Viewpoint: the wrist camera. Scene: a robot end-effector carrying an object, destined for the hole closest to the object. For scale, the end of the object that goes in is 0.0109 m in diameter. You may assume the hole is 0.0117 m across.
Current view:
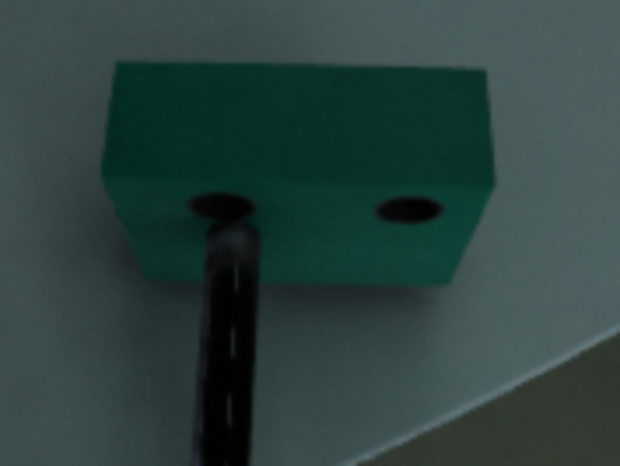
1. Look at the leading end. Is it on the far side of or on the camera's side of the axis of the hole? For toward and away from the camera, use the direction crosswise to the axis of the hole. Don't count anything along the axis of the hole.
Far side

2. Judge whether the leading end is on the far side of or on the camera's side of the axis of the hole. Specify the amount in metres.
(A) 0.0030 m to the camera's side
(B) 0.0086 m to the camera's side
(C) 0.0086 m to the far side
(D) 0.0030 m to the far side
C

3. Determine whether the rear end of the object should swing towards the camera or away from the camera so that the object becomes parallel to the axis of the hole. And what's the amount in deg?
1° towards

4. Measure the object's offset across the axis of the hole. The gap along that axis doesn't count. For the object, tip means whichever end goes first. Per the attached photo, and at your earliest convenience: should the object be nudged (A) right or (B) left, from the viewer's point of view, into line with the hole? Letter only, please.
B

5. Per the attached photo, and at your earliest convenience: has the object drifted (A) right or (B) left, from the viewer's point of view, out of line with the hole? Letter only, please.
A
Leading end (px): (234, 228)
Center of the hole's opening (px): (221, 206)
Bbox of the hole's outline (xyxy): [190, 193, 252, 218]
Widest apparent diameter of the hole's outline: 62 px
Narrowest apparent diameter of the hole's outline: 25 px
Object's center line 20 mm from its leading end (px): (228, 325)
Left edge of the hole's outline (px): (190, 204)
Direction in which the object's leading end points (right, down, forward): [0.04, -0.89, 0.45]
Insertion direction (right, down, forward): [0.03, -0.89, 0.46]
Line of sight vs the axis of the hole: 67°

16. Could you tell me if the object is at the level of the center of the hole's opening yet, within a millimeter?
Yes
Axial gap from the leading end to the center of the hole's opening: 0.0008 m
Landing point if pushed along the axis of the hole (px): (234, 224)
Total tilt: 1°
